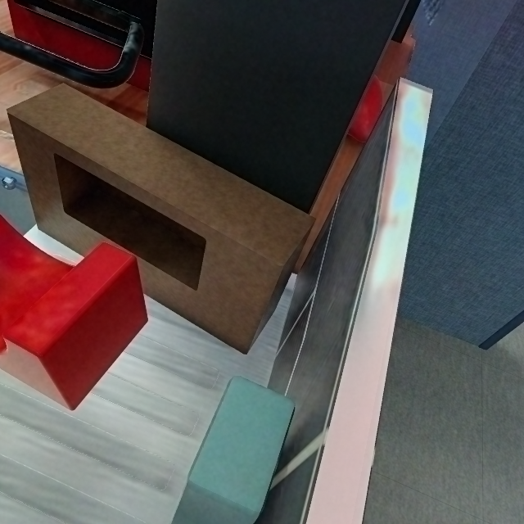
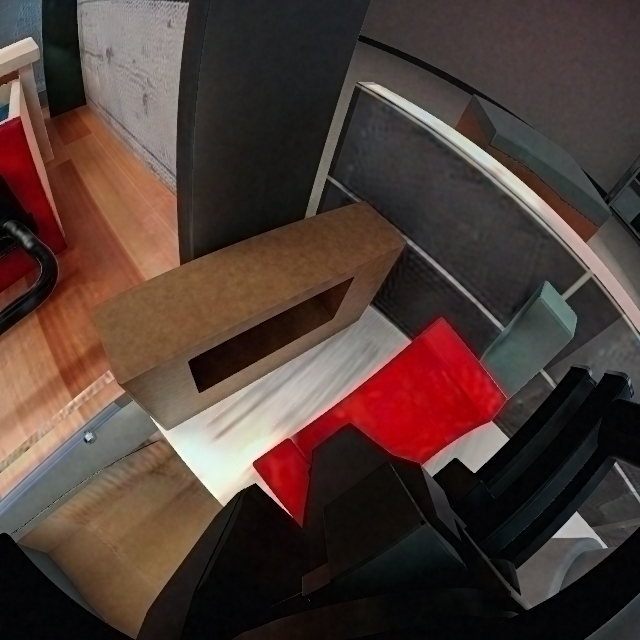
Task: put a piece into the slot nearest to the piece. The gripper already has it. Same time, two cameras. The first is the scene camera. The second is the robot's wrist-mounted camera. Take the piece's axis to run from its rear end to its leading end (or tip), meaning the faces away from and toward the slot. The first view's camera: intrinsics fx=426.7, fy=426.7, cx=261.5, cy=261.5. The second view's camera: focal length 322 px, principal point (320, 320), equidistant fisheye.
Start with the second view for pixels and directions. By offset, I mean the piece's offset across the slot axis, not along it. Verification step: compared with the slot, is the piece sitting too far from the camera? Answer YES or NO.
NO
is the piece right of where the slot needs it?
yes
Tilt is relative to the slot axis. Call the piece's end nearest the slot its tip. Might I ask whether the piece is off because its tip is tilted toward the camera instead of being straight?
Yes
